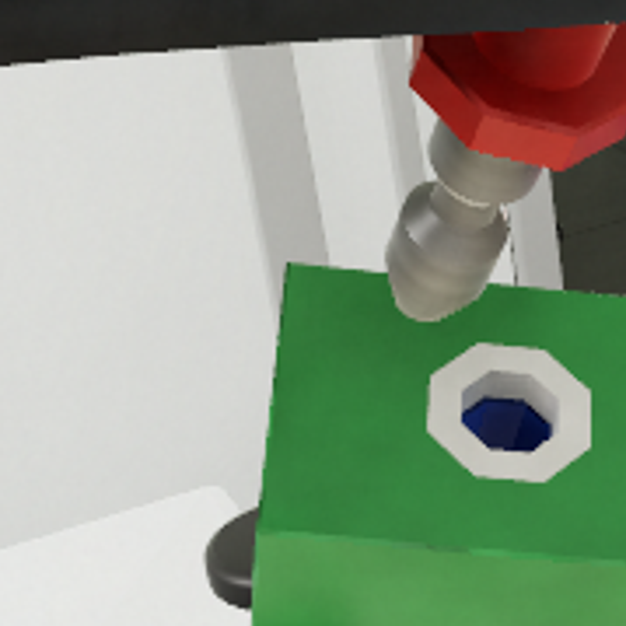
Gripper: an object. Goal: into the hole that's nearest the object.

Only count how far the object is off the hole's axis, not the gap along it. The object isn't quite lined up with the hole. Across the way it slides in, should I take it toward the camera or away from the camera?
away
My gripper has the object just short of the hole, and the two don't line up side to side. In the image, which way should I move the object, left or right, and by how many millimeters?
Right, 6.8 mm
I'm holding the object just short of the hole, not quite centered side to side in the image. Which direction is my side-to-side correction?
Rightward.
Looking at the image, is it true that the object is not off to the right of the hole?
Yes
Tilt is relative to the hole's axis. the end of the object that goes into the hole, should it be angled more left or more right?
right
